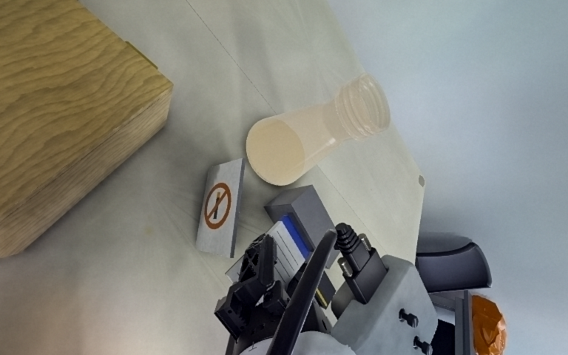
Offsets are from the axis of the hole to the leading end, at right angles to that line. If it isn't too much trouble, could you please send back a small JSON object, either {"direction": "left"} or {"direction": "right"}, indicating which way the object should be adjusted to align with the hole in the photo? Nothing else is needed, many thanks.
{"direction": "right"}
